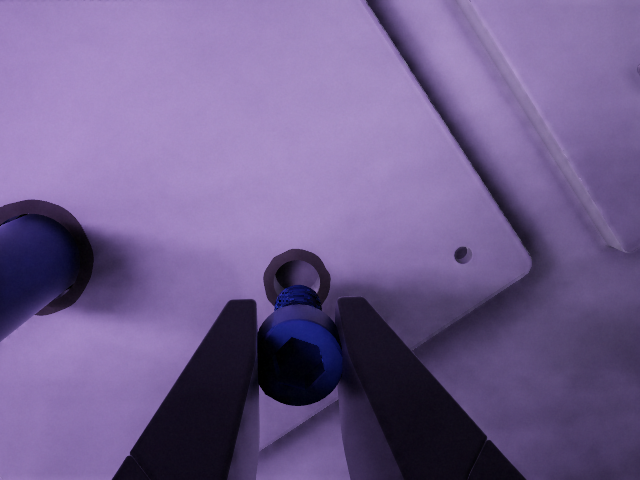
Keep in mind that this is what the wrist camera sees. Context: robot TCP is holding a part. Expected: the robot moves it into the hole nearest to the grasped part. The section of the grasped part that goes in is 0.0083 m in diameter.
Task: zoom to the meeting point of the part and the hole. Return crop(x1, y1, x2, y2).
crop(210, 220, 370, 380)
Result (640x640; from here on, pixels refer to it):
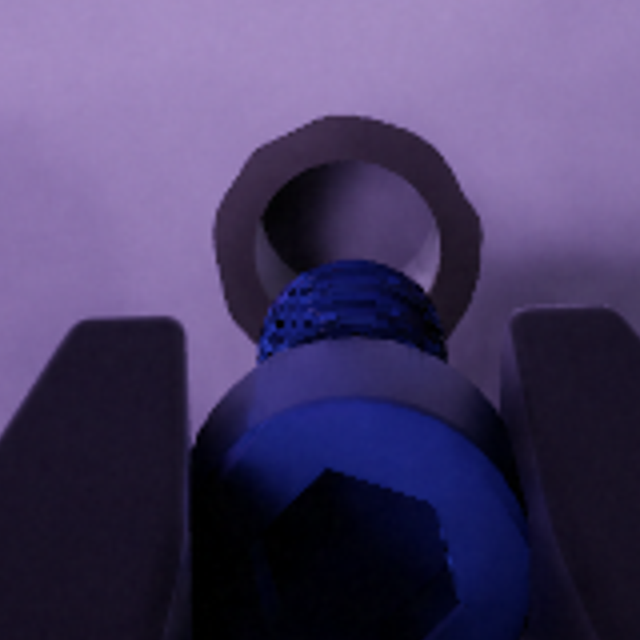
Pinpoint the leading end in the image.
[352, 344]
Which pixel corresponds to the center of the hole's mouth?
[347, 251]
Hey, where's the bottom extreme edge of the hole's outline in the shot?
[348, 341]
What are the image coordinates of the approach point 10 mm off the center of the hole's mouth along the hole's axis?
[347, 305]
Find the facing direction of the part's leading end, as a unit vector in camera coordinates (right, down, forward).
[-0.03, -0.17, 0.98]
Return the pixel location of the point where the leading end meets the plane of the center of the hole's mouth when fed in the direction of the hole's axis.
[351, 285]
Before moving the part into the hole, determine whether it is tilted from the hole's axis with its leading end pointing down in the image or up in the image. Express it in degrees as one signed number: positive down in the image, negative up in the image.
1
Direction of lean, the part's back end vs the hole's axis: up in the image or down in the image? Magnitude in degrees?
up, 1 degree
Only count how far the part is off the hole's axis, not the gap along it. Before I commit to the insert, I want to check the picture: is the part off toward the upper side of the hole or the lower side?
It's off toward the lower side in the picture.
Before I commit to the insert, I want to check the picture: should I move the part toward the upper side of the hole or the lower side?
Move it toward the upper side in the picture.
